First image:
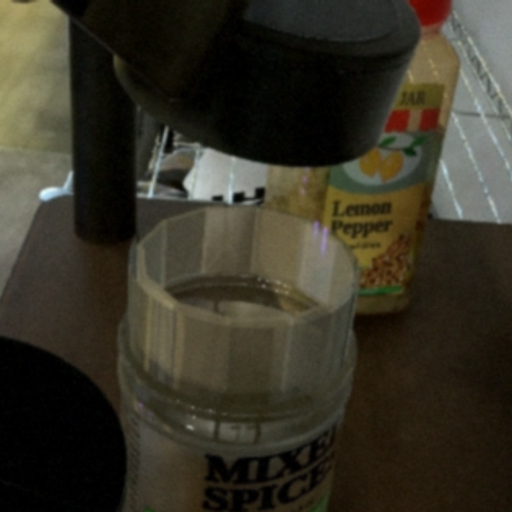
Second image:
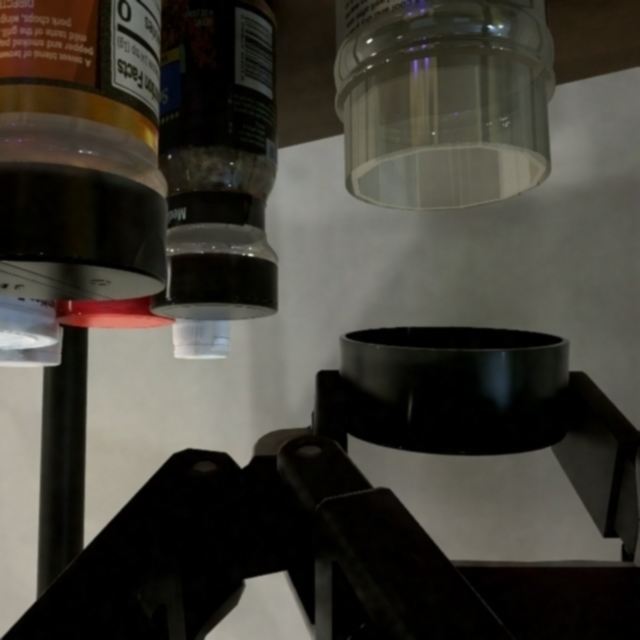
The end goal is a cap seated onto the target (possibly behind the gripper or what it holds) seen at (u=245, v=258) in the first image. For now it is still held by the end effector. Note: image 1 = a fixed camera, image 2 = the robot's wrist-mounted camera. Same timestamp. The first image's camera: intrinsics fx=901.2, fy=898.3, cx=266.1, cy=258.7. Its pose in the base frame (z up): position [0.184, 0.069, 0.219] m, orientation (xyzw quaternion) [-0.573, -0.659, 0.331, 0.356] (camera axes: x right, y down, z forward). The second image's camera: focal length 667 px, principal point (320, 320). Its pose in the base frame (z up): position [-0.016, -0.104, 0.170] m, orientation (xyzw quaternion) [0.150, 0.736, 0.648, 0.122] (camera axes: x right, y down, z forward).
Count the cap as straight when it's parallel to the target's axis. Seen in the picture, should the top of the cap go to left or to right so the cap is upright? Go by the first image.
left
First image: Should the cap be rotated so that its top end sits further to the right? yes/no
no
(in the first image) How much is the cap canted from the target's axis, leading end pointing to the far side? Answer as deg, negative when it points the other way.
+6.1
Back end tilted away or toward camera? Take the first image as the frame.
toward
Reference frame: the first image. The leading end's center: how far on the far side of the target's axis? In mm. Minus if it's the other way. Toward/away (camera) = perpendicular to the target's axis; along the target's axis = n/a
+0.2
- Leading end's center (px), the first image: (251, 87)
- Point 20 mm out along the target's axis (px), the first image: (253, 177)
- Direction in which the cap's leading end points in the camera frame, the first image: [-0.27, 0.76, 0.60]
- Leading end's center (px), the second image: (450, 336)
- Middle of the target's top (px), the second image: (445, 182)
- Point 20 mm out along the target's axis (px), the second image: (448, 259)
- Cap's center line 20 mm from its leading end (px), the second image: (449, 417)
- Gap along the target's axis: 39.4 mm
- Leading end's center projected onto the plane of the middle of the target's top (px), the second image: (444, 179)
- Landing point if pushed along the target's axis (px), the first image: (237, 257)
